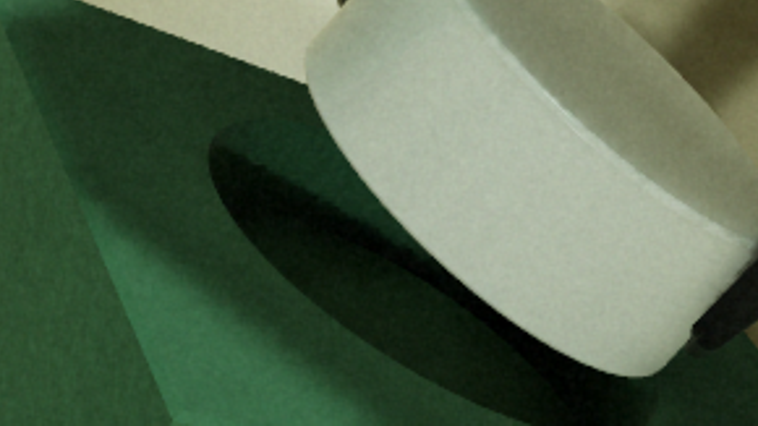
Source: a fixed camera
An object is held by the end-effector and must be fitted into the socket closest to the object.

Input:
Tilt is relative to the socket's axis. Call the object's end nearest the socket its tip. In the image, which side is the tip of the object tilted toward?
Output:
Left

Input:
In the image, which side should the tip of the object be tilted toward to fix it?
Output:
Right

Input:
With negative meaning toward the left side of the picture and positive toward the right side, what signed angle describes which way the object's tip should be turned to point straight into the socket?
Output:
+10°

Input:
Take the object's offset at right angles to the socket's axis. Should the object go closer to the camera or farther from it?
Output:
Closer

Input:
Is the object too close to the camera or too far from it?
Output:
Too far
